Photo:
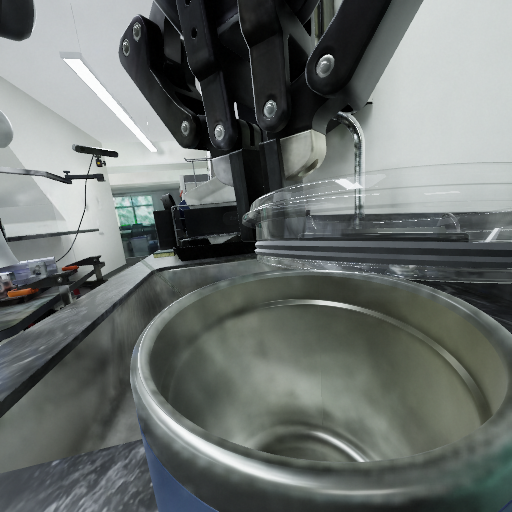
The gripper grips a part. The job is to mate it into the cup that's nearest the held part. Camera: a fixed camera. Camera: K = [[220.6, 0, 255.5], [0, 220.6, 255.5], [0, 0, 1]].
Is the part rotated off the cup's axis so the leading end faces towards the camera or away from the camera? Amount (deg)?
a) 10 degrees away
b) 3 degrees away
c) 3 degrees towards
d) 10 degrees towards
d
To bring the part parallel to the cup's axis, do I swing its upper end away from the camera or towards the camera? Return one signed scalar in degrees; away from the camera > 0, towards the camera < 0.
-10
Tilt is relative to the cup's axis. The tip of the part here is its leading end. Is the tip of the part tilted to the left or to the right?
The tip is tilted to the left.
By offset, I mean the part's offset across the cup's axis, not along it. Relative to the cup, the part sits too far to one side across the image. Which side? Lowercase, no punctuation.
right
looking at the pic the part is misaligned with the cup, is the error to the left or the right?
to the right
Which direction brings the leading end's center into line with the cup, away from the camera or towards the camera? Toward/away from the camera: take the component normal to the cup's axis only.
Towards
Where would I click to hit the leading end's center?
x=372, y=263
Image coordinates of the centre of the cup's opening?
x=299, y=306
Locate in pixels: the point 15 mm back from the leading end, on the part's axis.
x=374, y=220
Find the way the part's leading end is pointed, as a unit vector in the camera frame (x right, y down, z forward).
[-0.02, 1.00, 0.05]
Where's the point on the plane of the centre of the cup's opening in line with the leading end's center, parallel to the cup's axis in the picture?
x=372, y=284
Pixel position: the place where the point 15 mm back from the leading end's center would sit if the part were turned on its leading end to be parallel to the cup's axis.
x=372, y=220
